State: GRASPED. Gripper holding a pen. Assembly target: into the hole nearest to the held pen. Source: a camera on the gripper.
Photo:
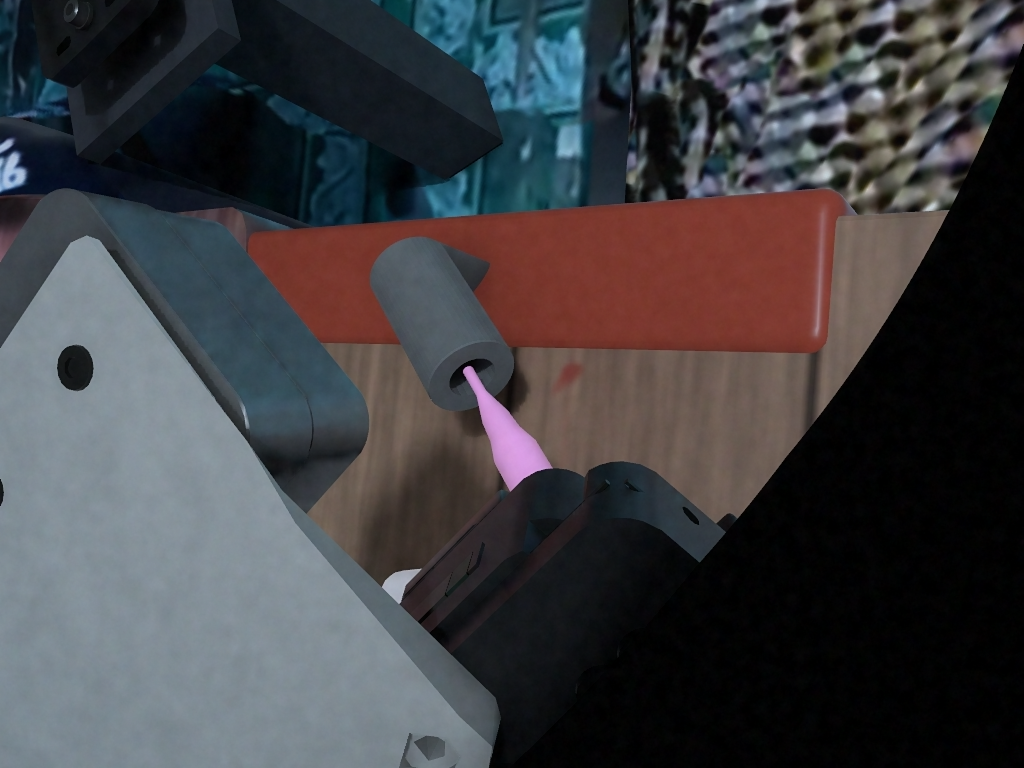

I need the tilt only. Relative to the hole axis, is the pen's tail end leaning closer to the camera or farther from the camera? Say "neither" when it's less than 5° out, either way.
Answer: neither
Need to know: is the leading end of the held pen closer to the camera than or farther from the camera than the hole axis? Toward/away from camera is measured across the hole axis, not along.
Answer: Closer
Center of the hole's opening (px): (472, 377)
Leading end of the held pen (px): (468, 370)
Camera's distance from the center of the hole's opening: 23.8 cm
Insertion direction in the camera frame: [-0.42, -0.66, 0.62]
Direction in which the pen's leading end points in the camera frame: [-0.41, -0.66, 0.63]
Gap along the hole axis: 0.0023 m
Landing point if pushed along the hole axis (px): (464, 364)
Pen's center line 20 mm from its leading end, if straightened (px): (499, 423)
